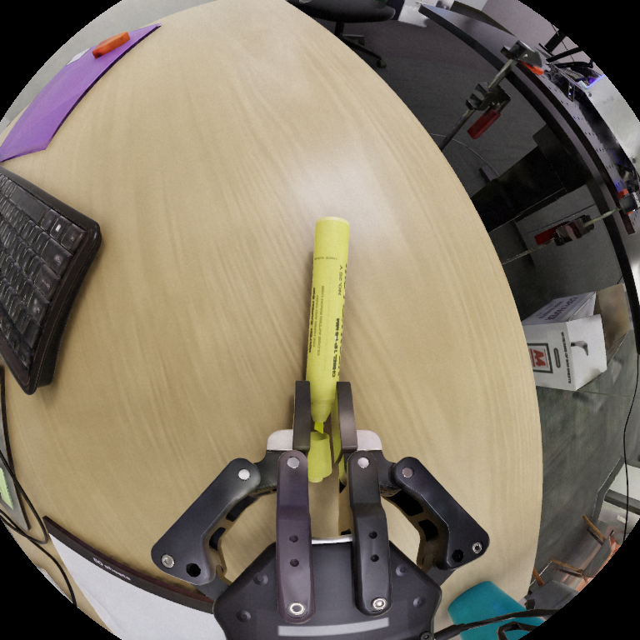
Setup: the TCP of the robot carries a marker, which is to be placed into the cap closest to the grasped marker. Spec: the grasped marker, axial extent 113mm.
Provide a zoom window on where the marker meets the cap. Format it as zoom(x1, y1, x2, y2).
zoom(250, 370, 350, 470)
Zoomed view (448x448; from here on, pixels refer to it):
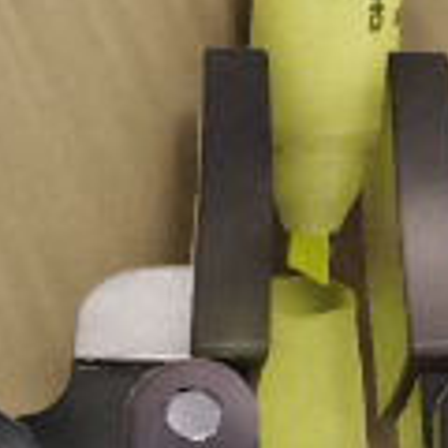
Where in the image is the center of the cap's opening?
(294, 296)
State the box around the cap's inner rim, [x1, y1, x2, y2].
[241, 278, 348, 315]
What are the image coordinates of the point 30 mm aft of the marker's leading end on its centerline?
(332, 47)
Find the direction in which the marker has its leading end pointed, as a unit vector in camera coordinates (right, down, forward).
[-0.07, 1.00, 0.02]
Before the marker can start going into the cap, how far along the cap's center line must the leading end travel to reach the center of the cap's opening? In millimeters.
2.2 mm
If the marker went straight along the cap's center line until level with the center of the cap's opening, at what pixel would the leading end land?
(314, 297)
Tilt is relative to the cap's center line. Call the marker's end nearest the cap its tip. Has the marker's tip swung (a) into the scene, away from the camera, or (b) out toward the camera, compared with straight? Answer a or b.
a
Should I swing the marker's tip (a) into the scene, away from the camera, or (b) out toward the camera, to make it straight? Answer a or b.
b
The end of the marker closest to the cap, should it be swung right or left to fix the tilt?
It should be swung right.
